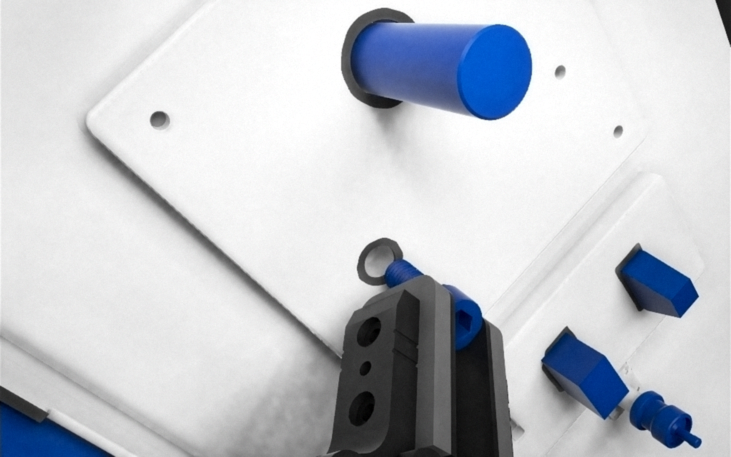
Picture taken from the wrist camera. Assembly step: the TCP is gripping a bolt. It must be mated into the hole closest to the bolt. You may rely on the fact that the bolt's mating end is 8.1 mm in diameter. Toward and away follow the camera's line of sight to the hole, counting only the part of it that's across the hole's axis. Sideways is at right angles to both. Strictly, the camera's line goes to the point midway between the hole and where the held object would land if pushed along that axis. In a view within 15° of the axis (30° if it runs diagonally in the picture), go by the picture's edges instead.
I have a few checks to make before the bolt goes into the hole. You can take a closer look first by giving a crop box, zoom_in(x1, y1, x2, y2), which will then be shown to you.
zoom_in(310, 180, 430, 300)
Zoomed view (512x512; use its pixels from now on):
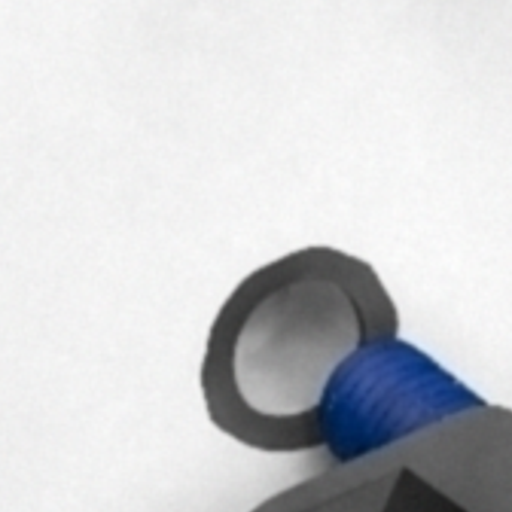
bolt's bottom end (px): (377, 402)
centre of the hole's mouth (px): (300, 351)
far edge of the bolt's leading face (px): (421, 433)
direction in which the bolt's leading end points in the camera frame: [-0.41, -0.33, 0.85]
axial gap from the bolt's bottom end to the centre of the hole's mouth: 1.1 mm
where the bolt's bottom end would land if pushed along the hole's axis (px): (368, 395)
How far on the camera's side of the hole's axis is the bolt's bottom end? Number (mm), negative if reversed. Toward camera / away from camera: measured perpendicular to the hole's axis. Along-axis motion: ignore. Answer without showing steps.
-5.9
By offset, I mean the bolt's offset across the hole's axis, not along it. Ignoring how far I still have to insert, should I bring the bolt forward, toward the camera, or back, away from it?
I should bring it forward.
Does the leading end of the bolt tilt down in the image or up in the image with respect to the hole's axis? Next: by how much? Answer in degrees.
up, 3.1°
